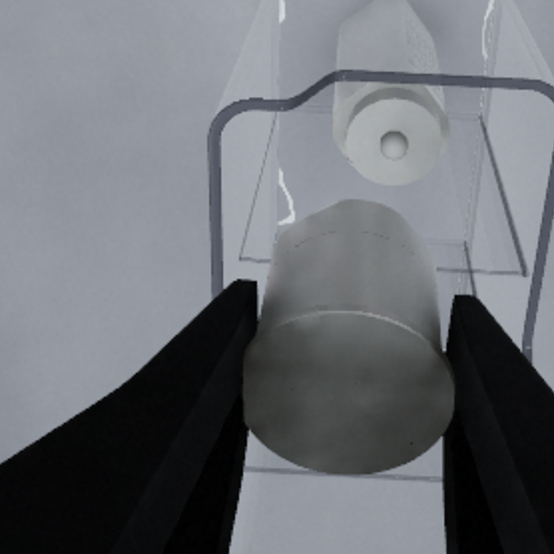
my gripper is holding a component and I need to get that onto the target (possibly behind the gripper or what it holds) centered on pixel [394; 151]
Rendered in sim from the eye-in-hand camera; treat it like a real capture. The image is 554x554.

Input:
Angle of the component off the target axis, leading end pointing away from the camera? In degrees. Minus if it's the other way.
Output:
-3
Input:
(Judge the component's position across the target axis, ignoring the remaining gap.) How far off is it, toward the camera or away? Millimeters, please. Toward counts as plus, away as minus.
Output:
+3.4 mm
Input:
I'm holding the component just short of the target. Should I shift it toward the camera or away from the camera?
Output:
I should shift it away from the camera.
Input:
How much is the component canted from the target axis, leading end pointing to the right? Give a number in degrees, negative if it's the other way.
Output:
1
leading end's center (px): [353, 269]
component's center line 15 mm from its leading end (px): [348, 337]
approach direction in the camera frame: [0.03, -0.44, 0.90]
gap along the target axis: 0.0462 m
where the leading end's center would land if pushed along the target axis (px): [358, 136]
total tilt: 3°
